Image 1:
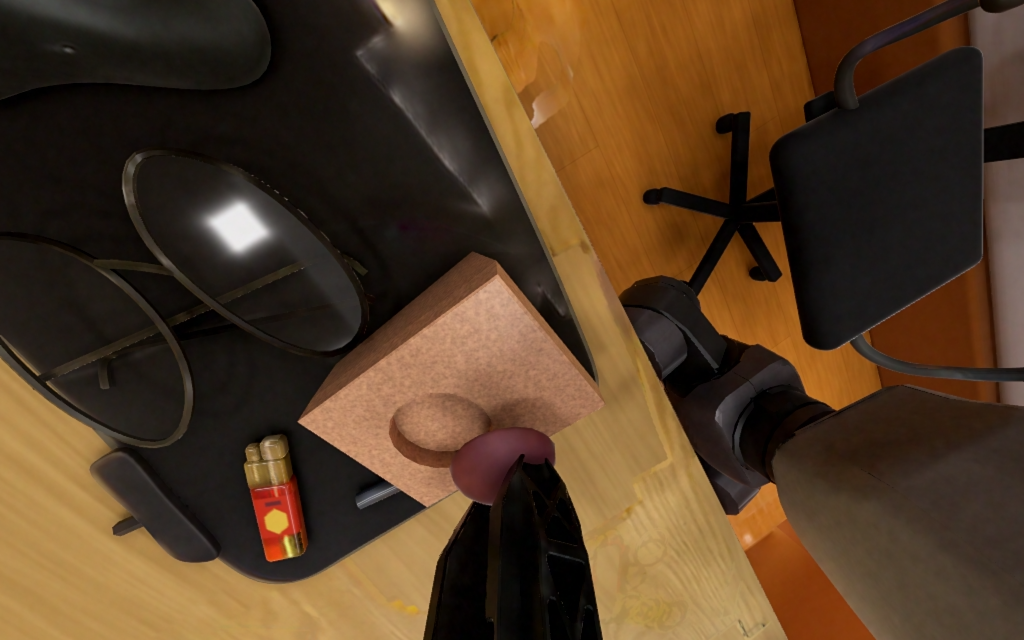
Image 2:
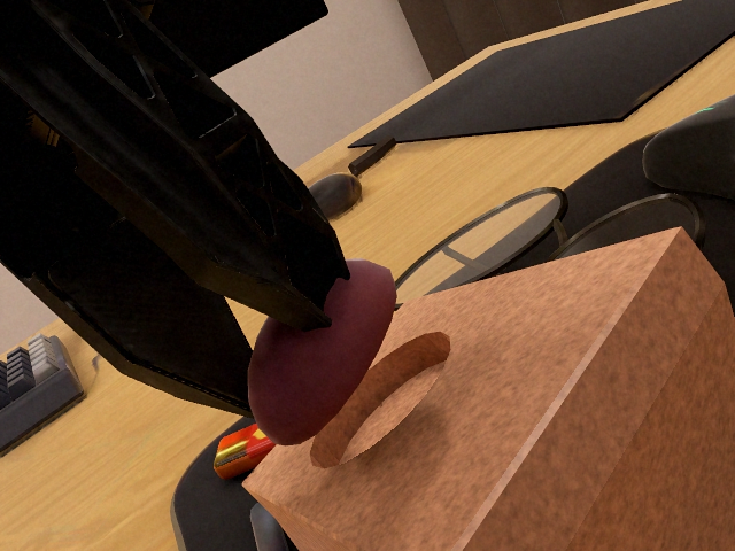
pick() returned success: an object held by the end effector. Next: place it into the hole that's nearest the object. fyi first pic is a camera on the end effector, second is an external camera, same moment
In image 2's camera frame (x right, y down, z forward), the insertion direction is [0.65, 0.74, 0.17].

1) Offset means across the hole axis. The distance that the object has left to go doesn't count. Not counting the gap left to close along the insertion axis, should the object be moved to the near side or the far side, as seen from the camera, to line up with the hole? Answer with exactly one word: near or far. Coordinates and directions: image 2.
far
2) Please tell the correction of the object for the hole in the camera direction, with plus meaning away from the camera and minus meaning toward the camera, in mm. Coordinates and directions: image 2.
+26.7 mm
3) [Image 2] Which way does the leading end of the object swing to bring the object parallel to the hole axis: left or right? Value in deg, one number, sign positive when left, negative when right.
+14
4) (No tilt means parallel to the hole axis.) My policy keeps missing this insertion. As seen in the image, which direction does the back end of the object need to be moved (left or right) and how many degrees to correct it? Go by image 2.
Right, 14 degrees
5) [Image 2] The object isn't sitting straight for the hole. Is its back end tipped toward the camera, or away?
Toward
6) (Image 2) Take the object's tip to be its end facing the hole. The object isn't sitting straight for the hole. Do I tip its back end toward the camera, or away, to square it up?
Away
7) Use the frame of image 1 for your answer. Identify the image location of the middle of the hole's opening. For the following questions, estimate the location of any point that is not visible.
(441, 433)
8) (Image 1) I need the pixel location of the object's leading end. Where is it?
(502, 454)
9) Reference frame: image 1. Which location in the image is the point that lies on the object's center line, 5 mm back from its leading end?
(504, 467)
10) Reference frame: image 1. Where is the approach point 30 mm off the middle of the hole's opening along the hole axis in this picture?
(433, 496)
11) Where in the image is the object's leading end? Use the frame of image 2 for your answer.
(339, 358)
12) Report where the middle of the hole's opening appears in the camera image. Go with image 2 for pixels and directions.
(378, 395)
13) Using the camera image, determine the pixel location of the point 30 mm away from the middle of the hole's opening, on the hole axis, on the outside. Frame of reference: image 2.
(295, 305)
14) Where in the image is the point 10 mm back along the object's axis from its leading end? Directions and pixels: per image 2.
(296, 331)
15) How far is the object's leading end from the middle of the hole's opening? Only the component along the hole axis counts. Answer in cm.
2.00 cm
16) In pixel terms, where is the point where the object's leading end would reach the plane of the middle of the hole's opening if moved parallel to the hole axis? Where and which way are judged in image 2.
(405, 429)
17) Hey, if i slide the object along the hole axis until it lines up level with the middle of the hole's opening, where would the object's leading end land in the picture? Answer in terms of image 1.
(500, 416)
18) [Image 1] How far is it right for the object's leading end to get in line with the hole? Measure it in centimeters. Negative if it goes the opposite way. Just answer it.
-2.47
